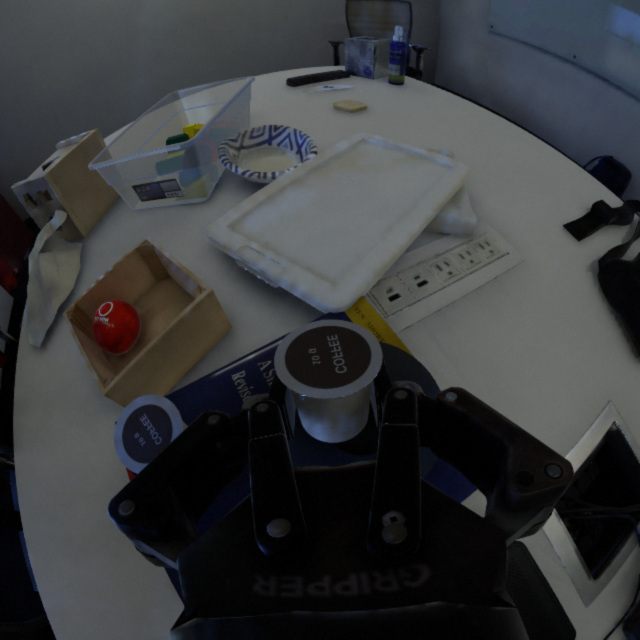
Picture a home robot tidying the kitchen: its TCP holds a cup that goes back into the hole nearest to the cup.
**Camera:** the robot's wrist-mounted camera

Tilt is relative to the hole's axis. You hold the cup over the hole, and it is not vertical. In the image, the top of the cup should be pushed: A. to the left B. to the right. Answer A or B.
B
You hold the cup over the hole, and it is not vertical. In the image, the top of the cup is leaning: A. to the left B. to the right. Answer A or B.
A
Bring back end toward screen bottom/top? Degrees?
Toward screen bottom, 19°
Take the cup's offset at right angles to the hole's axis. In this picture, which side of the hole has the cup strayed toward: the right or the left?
It has strayed toward the left.
